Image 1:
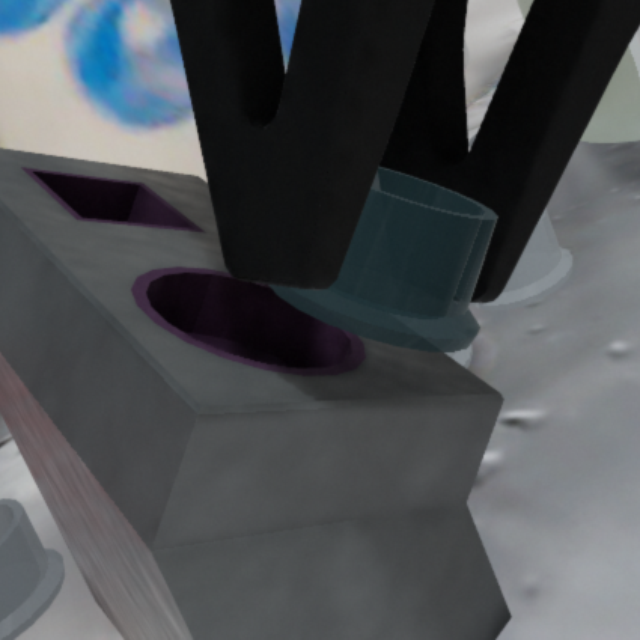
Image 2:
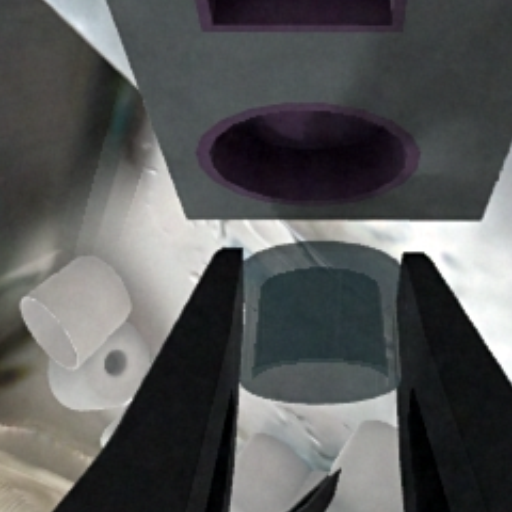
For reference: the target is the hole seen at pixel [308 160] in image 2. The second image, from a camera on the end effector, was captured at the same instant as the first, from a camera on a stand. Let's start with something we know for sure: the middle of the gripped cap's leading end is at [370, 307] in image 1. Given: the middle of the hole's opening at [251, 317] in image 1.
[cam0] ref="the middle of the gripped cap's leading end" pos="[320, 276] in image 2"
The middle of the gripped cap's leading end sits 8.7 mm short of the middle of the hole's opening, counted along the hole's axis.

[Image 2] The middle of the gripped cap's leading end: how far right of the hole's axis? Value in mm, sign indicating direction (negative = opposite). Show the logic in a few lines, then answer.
Leading end at [320, 276], hole at [308, 160]
Gap along the axis ≈ 8.7 mm
Pushed straight in, it lands at [321, 212]
Its miss has a component of 13.6 px right
Scale that way ≈ 7.66 px/mm
Offset = 13.6 / 7.66 = 1.8 mm
=> +1.8
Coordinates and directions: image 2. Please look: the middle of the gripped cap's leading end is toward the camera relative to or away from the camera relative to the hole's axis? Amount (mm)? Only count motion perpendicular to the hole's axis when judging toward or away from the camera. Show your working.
Image 2: leading end at [320, 276], hole at [308, 160]
Image 1: leading end at [370, 307], hole at [251, 317]
Let g be the gap along the axis, d the offset away from image 2's camera, and s the offset to the right in image 2
s ≈ 1.8 mm
In image 2 it looks 14.8 mm out along the axis: 0.89 g + 0.45 d = 14.8
In image 1 it looks 4.5 mm out along the axis: 0.94 g - 0.26 d + 0.21 s = 4.5
Solving: g = 8.7 mm, d = 15.7 mm
=> 15.7 mm away
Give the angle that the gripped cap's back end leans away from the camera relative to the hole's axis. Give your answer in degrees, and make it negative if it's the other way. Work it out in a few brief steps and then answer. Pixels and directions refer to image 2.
If it were straight, the gripped cap would be seen about 71° from end-on
It's seen about 68° from end-on
Its back end leans 71 - 68 = 3° toward the camera, so its leading end points away from the camera
=> -3
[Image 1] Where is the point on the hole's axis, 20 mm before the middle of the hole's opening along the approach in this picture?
[308, 151]
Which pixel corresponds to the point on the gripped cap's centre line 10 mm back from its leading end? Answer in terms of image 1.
[399, 215]
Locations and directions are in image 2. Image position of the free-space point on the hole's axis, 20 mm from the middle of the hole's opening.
[304, 332]
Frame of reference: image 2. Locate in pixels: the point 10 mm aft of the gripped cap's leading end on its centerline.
[320, 356]
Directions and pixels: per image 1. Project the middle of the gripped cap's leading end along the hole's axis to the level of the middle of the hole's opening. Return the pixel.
[342, 385]
